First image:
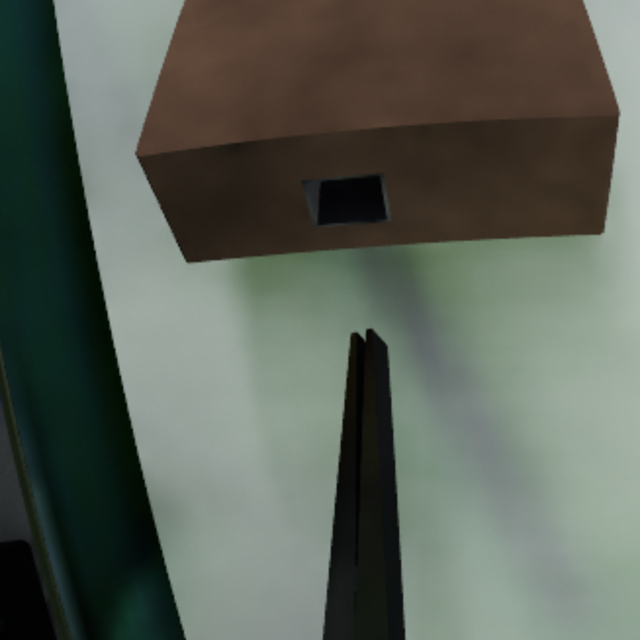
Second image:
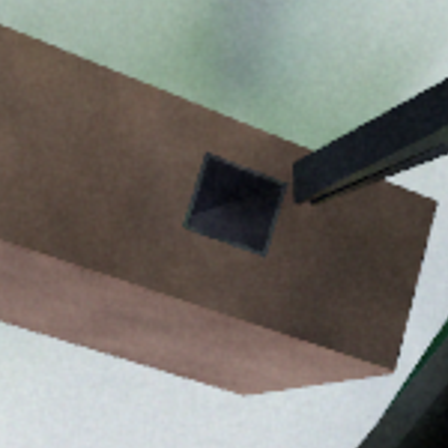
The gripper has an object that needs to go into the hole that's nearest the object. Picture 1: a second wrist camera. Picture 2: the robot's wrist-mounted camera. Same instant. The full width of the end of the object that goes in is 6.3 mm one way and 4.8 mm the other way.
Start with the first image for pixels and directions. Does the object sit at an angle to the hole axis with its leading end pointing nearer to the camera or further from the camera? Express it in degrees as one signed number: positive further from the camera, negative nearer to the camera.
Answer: -5

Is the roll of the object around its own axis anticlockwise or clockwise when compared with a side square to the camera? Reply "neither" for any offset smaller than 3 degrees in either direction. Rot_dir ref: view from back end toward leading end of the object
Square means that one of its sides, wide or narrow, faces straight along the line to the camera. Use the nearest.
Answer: anticlockwise

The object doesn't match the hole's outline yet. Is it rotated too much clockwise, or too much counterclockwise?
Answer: It's rotated too much counterclockwise.

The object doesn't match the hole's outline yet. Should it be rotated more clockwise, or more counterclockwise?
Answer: It should be rotated more clockwise.

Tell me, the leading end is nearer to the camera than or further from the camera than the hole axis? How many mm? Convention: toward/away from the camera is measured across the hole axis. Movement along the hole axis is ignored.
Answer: 3.8 mm nearer
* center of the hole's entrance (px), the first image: (347, 201)
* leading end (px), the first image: (369, 339)
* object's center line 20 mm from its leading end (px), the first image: (366, 495)
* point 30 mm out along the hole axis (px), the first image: (340, 374)
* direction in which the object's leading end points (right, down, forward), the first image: [0.02, -0.91, 0.41]
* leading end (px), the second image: (304, 184)
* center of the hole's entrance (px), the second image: (236, 204)
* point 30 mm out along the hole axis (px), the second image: (354, 166)
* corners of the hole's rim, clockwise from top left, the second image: (209, 157), (282, 185), (263, 252), (187, 225)
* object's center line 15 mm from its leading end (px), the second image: (375, 151)
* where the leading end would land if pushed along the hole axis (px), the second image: (199, 218)
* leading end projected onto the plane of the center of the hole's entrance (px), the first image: (372, 183)
